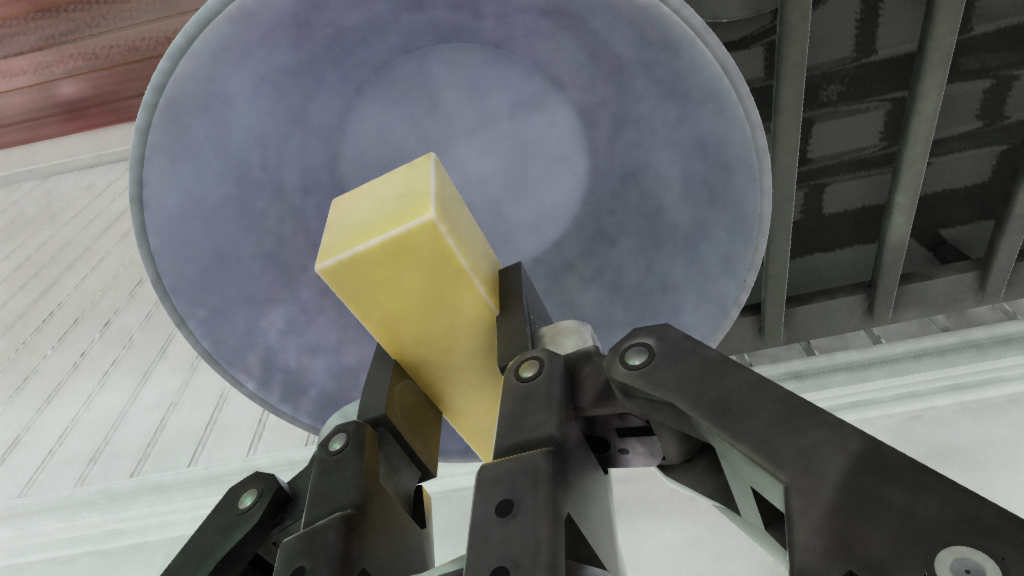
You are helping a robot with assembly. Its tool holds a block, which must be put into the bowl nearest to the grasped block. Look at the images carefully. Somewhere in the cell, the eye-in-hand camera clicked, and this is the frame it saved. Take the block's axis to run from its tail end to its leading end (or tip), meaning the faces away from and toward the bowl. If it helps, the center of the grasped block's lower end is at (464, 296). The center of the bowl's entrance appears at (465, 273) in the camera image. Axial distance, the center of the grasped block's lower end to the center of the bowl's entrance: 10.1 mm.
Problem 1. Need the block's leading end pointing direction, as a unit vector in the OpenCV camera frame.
[-0.11, -0.63, 0.77]
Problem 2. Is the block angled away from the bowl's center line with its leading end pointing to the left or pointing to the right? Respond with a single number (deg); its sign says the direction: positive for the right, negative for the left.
-3
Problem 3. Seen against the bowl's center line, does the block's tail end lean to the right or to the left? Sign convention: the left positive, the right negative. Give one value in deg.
-3
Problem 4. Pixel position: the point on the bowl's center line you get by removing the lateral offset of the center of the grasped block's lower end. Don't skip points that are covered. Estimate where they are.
(464, 295)
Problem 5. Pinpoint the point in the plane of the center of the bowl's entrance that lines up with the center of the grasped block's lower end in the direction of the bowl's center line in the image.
(464, 274)
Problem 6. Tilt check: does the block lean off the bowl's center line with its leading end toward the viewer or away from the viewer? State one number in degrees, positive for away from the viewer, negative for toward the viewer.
-1
